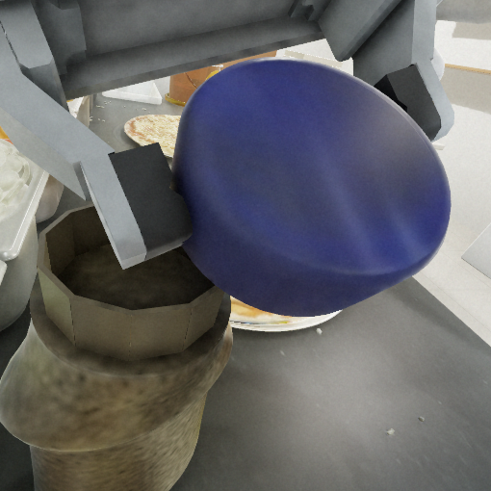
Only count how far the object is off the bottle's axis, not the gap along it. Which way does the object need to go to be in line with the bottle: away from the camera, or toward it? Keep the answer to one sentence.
It needs to go toward the camera.

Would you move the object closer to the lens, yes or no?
Yes

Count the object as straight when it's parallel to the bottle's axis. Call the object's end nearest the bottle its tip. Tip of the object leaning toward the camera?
No

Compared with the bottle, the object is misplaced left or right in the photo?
Right

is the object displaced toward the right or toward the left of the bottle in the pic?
toward the right
